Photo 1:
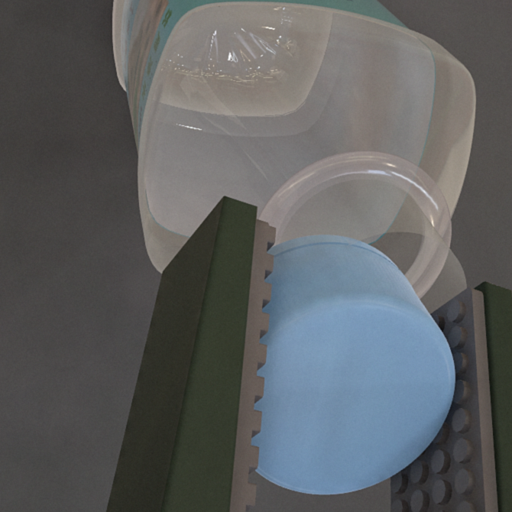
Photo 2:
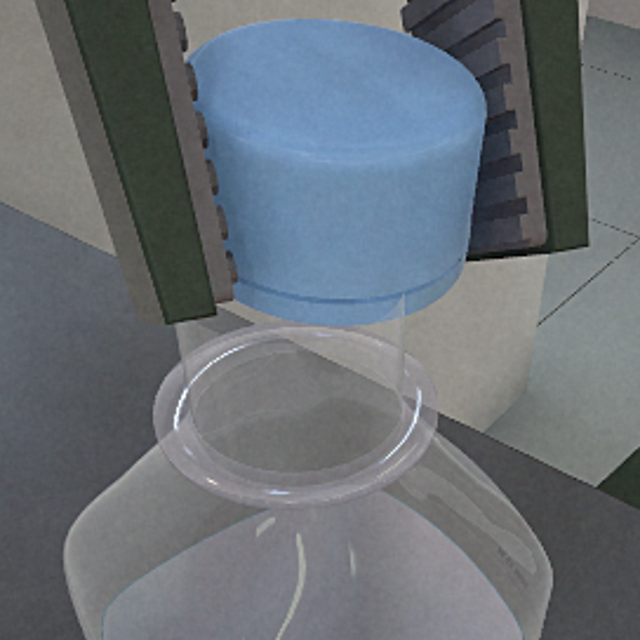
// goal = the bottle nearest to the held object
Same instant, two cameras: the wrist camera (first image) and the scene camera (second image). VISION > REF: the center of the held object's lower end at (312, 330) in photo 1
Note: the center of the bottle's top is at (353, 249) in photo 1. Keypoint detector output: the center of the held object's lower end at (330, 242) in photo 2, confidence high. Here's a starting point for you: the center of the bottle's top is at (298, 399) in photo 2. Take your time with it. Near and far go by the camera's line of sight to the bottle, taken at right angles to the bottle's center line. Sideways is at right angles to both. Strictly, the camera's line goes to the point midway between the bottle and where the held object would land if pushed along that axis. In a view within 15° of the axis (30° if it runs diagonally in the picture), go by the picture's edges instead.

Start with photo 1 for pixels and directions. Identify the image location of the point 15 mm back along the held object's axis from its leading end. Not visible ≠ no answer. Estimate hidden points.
(339, 386)
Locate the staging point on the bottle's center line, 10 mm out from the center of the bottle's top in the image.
(371, 281)
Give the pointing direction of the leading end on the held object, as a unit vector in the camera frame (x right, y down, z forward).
[-0.22, -0.38, 0.90]
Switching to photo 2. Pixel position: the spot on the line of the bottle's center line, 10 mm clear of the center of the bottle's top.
(293, 329)
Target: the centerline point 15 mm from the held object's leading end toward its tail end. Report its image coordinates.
(334, 115)
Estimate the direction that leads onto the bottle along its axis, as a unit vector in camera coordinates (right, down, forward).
[-0.05, 0.69, 0.72]
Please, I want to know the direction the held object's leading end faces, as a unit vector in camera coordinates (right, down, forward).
[-0.11, 0.65, 0.75]
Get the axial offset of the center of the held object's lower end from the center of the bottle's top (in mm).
14.7 mm
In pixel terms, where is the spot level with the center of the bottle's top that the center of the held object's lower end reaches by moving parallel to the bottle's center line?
(333, 346)
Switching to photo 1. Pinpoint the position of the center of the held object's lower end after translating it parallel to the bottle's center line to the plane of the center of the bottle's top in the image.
(290, 278)
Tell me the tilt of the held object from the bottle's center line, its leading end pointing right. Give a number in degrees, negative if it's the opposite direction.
-2
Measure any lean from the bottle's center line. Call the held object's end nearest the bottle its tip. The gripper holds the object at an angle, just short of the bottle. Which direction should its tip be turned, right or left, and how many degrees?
Right, 2 degrees
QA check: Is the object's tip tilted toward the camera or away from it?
The tip is tilted 4° away from the camera.
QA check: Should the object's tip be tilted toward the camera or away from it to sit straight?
The tip should be tilted 4° toward the camera.
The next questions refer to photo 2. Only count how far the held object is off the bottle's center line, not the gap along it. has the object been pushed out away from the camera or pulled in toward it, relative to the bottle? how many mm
pushed out away from the camera, 10.2 mm
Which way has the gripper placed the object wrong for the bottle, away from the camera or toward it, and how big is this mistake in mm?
Away from the camera, 10.2 mm.
